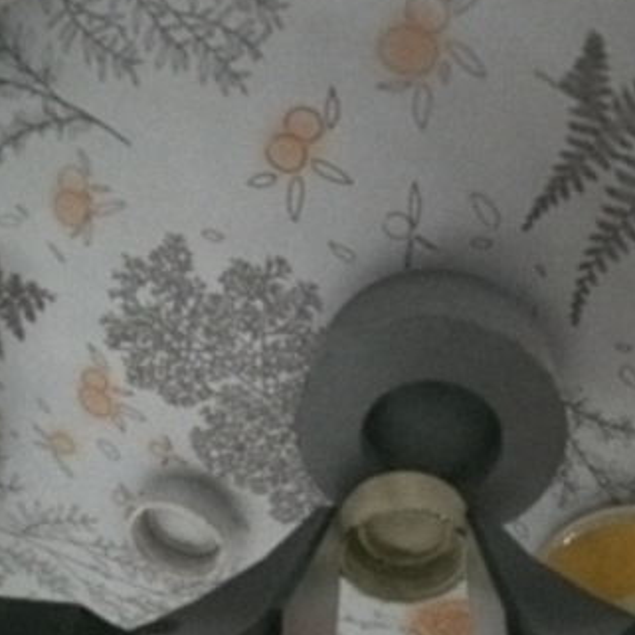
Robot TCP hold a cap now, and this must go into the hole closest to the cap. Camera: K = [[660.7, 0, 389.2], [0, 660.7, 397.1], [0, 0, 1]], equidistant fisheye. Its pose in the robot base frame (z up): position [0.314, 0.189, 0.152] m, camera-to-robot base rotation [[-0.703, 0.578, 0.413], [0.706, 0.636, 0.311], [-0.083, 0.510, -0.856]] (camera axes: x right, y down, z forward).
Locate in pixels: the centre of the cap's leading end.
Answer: (404, 521)

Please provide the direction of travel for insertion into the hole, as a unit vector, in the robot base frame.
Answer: [0.00, 0.00, -1.00]

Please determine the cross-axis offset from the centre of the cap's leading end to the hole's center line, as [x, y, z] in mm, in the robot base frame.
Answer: [-17.3, -9.8, 0.0]

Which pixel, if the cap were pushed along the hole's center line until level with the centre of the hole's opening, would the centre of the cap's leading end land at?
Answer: (406, 506)

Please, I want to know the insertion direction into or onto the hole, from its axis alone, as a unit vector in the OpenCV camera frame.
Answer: [0.08, -0.51, 0.86]

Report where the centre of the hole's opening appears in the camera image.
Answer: (430, 443)

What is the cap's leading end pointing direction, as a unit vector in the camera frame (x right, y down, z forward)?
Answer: [0.03, -0.51, 0.86]

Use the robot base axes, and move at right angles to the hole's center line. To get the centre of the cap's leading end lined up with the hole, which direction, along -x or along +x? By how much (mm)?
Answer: -x, 17.3 mm

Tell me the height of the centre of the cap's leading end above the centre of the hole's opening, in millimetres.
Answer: 5.5 mm

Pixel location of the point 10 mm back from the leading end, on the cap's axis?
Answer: (404, 550)

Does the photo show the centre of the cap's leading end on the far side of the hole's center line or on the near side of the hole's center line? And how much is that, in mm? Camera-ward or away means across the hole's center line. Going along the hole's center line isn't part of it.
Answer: far side, 19.4 mm

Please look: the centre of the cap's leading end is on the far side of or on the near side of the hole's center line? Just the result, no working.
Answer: far side

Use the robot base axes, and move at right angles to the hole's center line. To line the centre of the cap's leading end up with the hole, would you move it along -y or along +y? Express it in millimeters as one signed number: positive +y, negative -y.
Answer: -9.8
